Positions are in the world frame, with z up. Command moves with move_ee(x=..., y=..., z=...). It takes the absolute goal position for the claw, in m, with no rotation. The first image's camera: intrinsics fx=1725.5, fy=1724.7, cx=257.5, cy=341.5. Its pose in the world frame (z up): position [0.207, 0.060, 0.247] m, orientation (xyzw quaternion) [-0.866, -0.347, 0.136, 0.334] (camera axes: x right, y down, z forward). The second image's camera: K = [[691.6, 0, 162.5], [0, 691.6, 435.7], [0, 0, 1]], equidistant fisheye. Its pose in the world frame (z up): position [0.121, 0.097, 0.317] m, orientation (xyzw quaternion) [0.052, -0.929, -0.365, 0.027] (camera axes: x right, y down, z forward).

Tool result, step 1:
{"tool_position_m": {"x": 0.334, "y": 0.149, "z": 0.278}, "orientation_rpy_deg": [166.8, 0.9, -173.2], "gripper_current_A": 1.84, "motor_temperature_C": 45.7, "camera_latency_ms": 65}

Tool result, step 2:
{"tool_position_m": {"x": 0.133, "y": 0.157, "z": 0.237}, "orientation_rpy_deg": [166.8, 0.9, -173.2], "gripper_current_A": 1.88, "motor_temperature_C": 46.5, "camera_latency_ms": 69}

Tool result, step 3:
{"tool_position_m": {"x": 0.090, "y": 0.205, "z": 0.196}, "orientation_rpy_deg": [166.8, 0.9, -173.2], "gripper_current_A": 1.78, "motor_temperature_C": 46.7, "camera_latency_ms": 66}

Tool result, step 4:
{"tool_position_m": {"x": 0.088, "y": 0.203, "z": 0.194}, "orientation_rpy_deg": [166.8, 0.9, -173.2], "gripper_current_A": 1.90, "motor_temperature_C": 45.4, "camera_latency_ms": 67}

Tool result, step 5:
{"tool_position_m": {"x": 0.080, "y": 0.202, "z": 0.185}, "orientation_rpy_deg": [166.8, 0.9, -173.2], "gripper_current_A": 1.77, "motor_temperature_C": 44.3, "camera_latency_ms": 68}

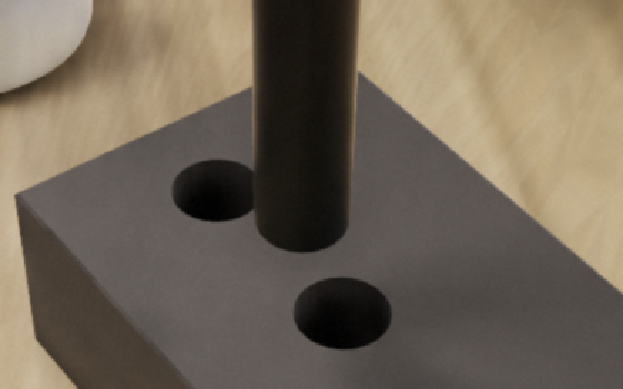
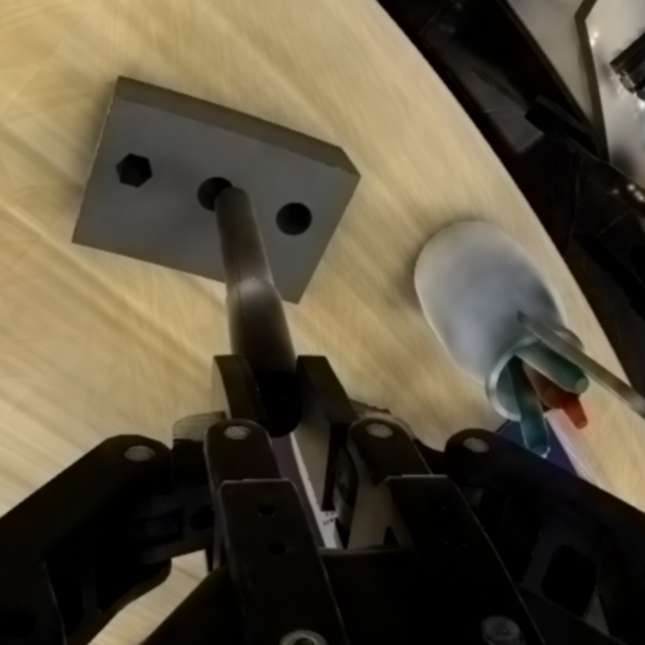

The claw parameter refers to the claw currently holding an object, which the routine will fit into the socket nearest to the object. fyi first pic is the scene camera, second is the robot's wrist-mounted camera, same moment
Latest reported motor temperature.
44.3 C
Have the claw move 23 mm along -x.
move_ee(x=0.057, y=0.202, z=0.185)
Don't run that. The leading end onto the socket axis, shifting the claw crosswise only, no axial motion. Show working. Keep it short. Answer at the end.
Now at {"x": 0.080, "y": 0.202, "z": 0.185}
Move by {"x": 0.004, "y": 0.006, "z": 0.000}
x: 0.080 + 0.004 = 0.084
y: 0.202 + 0.006 = 0.208
z: 0.185 + 0.000 = 0.185
Answer: move_ee(x=0.084, y=0.208, z=0.185)
